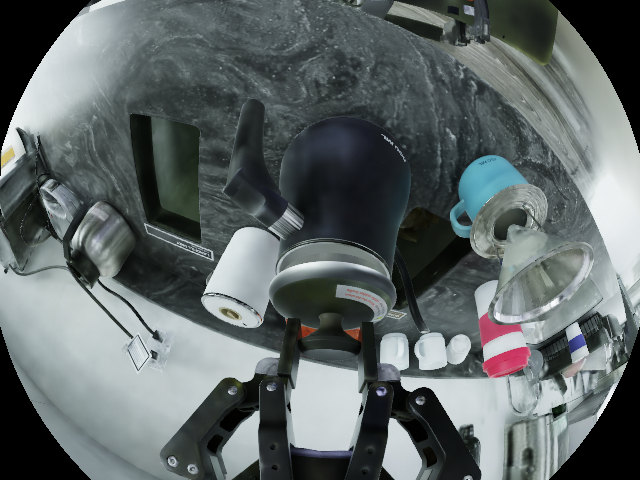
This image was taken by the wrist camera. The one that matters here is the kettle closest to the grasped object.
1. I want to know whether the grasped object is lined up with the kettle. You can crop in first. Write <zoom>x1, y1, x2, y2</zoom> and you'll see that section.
<zoom>240, 120, 470, 350</zoom>
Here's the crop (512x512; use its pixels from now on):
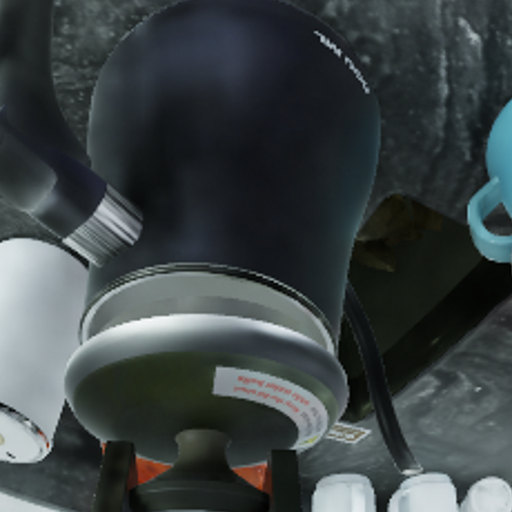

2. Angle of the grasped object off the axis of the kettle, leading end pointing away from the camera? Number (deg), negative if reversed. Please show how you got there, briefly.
If it were straight, the grasped object would be seen about 56° from end-on
It's seen about 59° from end-on
Its tail end leans 59 - 56 = 3° away from the camera, so its leading end points towards the camera
Answer: -3

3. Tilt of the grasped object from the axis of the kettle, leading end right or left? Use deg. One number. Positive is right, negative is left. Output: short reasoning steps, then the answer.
Leading end at (207, 367)
30 mm back along its center line: (202, 461)
If it were straight, that would be at (194, 458)
The difference has a component of 8.2 px right
At about 3.75 px/mm, that's 8.2 / 3.75 = 2.2 mm
Its tail end leans asin(2.2 / 30) = 4° that way, so its leading end points left
Answer: -4

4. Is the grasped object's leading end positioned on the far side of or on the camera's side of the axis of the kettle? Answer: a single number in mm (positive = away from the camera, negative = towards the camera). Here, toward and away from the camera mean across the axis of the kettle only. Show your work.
Leading end at (207, 367), kettle at (205, 363)
Gap along the axis ≈ 4.1 mm
Pushed straight in, it lands at (208, 356)
Its miss has a component of 6.9 px towards the camera
Scale that way ≈ 1.88 px/mm
Offset = 6.9 / 1.88 = 3.7 mm
Answer: -3.7

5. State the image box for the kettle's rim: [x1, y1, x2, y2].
[87, 276, 329, 422]

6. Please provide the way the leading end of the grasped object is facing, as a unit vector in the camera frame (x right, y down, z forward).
[0.07, -0.74, 0.67]

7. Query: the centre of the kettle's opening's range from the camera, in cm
15.8 cm

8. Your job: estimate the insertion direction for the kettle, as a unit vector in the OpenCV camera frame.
[0.14, -0.69, 0.71]
